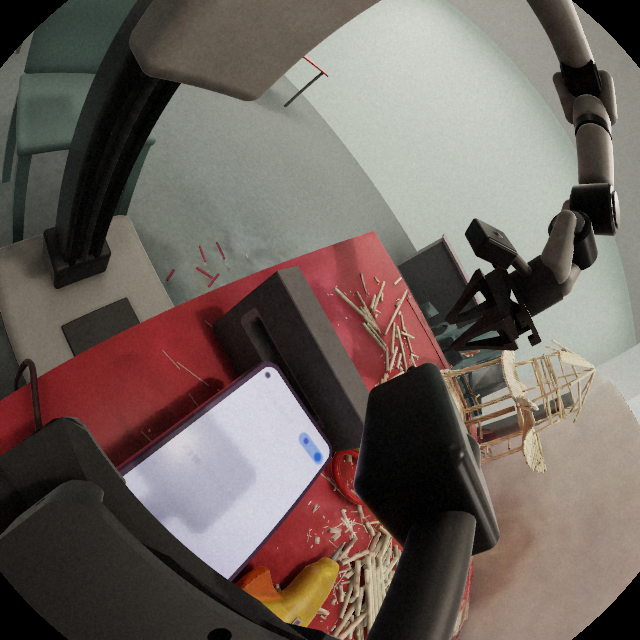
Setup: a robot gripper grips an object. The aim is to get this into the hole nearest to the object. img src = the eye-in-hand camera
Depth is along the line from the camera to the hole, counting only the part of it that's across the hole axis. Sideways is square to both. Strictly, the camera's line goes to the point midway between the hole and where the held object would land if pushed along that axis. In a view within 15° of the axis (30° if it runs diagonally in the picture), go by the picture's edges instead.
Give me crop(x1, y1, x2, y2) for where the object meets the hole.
crop(140, 250, 470, 580)
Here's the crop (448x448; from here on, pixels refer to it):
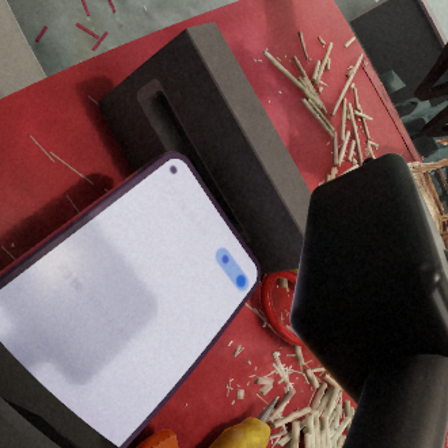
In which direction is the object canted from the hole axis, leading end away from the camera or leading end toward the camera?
Toward
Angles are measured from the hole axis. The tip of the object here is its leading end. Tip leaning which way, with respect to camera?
Toward the camera.
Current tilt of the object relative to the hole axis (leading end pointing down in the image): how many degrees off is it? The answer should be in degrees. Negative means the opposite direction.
-3
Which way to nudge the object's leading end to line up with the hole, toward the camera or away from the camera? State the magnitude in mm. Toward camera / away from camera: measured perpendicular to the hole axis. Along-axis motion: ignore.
Away, 0.9 mm
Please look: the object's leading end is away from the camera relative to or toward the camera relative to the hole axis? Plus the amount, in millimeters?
Toward, 0.9 mm
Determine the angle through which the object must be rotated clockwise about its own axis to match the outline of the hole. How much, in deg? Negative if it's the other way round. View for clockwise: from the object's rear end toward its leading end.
-1
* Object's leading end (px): [216, 214]
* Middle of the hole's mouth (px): [191, 167]
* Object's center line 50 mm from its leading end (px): [144, 287]
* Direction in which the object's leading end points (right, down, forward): [0.51, -0.38, 0.77]
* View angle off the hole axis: 47°
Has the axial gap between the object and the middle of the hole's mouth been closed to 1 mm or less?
No
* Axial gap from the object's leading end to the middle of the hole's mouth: 7.5 mm
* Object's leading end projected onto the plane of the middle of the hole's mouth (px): [225, 206]
